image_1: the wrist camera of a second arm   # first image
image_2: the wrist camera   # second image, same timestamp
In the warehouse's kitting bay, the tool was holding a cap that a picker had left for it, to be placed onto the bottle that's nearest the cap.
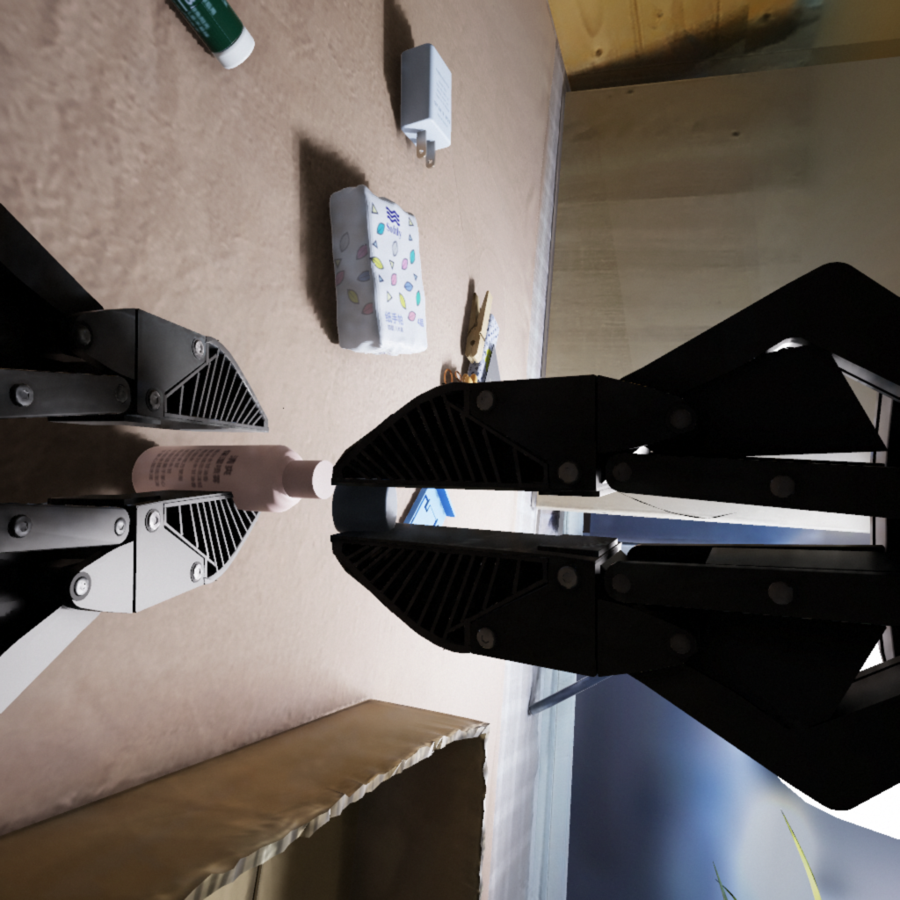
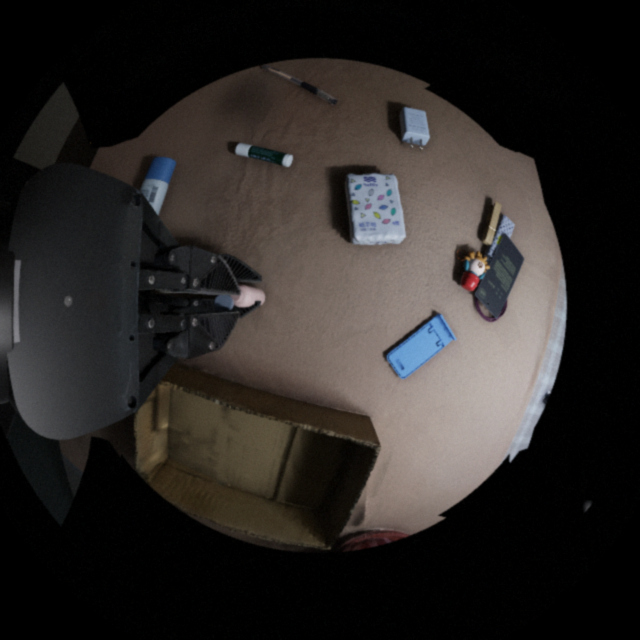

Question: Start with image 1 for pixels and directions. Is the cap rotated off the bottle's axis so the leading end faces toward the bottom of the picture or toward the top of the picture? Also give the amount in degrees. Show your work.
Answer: Leading end at (339, 506)
10 mm back along its center line: (374, 506)
If it were straight, that would be at (369, 507)
The difference has a component of 1.0 px toward the top of the picture
At about 3.63 px/mm, that's 1.0 / 3.63 = 0.3 mm
Its tail end leans asin(0.3 / 10) = 2° that way, so its leading end points toward the bottom of the picture
=> 2 degrees down
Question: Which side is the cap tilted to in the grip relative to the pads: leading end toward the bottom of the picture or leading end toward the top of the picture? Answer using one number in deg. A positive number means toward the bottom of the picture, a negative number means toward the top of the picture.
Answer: 0
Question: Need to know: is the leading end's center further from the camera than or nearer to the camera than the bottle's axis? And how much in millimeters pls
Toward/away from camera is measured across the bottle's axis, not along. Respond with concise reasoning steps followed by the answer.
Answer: Image 1: leading end at (339, 506), bottle at (325, 479)
Image 2: leading end at (225, 303), bottle at (233, 295)
Let g be the gap along the axis, d the offset away from image 1's camera, and s the offset downward in image 1
s ≈ 7.4 mm
In image 1 it looks 4.4 mm out along the axis: 0.79 g + 0.61 d - 0.02 s = 4.4
In image 2 it looks 6.4 mm out along the axis: 0.37 g - 0.93 d = 6.4
Solving: g = 8.5 mm, d = -3.5 mm
=> 3.5 mm nearer
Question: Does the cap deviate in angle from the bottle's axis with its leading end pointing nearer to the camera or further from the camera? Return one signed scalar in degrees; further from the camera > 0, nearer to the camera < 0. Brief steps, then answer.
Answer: Leading end at (339, 506)
10 mm back along its center line: (374, 506)
If it were straight, that would be at (369, 507)
The difference has a component of 5.9 px further from the camera
At about 1.97 px/mm, that's 5.9 / 1.97 = 3.0 mm
Its tail end leans asin(3.0 / 10) = 17° that way, so its leading end points nearer to the camera
=> -17
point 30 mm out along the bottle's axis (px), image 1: (414, 481)
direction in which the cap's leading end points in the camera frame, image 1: [-0.99, 0.01, 0.13]
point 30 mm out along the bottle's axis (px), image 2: (219, 293)
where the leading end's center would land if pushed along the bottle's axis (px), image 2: (228, 303)
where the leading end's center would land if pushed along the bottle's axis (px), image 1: (315, 505)
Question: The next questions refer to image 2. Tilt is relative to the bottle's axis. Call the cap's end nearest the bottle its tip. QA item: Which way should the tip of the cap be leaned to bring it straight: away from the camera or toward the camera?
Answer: The tip should be leaned 17° toward the camera.
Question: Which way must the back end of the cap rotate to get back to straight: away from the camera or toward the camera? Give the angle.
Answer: Away from the camera, 17°
